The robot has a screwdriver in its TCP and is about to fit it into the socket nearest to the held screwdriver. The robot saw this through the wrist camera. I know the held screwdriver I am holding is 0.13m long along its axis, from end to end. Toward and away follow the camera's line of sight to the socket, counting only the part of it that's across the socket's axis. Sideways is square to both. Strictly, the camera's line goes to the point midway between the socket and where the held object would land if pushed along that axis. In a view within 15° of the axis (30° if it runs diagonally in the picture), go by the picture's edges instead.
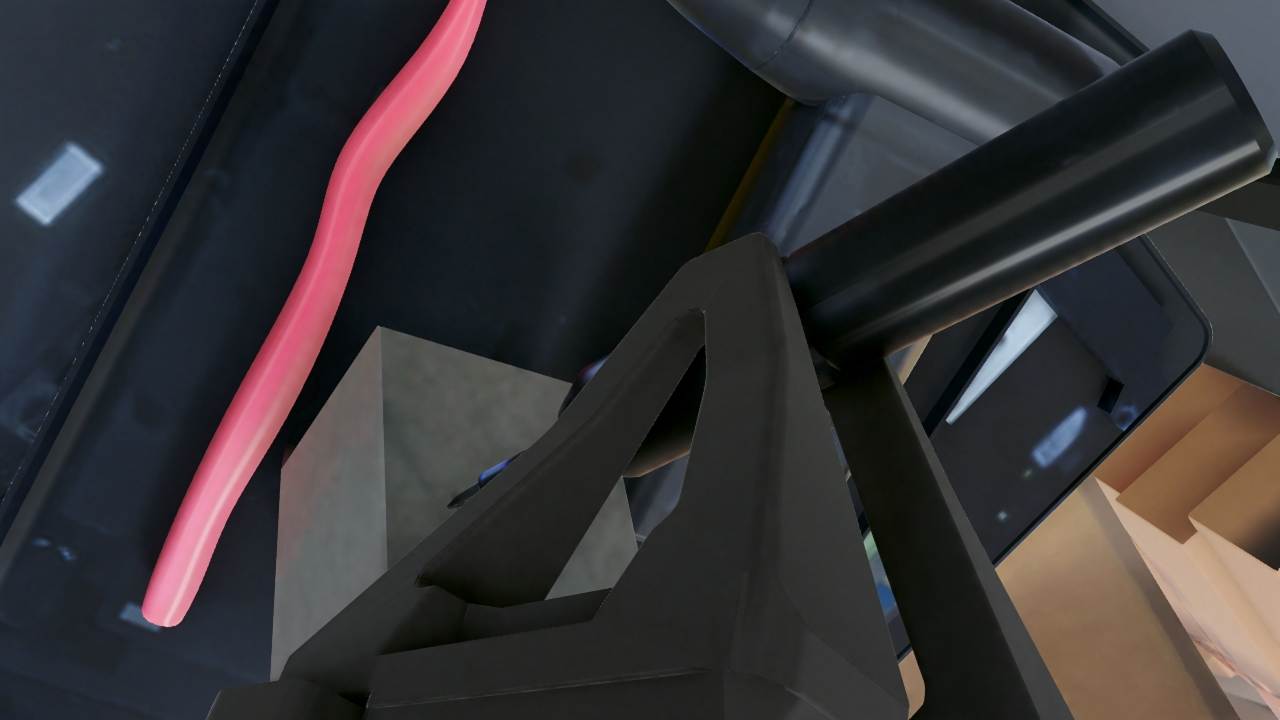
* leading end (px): (448, 506)
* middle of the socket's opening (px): (466, 500)
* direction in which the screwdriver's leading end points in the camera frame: [-0.76, 0.42, 0.49]
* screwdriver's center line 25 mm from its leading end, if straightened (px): (521, 422)
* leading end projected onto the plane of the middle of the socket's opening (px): (444, 511)
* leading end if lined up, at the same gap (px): (470, 496)
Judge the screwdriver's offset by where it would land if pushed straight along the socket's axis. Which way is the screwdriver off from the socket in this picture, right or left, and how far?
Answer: Left, 1.7 mm
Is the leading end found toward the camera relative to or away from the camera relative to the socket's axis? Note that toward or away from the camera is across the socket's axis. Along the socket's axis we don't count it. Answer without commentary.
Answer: toward
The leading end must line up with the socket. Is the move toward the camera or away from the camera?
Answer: away
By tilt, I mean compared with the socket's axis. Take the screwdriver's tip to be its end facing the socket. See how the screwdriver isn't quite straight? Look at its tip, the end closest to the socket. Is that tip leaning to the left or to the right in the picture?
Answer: Left
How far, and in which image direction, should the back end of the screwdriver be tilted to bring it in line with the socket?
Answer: 16° to the left
